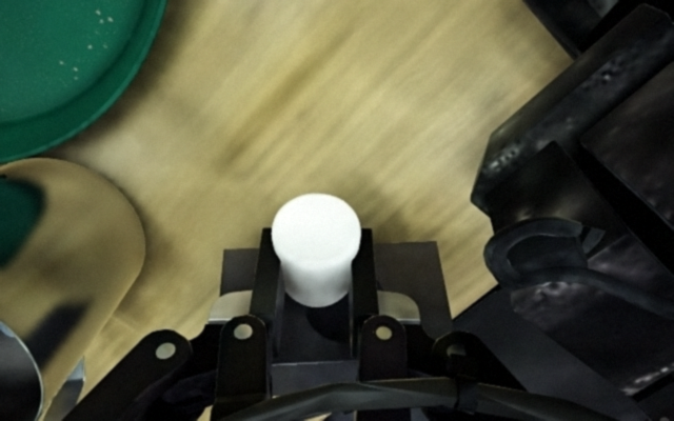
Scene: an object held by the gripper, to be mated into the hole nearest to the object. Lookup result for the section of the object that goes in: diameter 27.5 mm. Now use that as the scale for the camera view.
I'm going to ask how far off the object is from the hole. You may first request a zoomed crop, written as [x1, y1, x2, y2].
[230, 170, 470, 410]
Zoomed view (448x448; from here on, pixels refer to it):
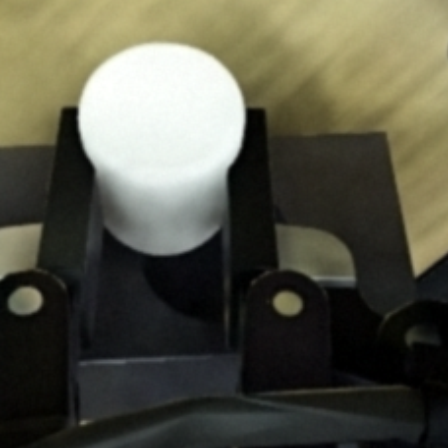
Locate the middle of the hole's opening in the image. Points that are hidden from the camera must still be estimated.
(215, 245)
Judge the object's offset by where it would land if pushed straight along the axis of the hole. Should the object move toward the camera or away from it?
toward
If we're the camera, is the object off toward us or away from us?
away from us
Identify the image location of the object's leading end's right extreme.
(231, 195)
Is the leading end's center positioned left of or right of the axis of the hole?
left
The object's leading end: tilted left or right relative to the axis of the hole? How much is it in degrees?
left, 0.4°
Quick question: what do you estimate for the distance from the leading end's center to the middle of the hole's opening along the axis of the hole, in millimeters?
4.3 mm
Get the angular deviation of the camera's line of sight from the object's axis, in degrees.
27.0°
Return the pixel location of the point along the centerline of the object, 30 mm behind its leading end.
(161, 112)
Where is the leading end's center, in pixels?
(163, 194)
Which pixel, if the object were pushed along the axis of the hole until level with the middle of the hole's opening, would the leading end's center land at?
(164, 204)
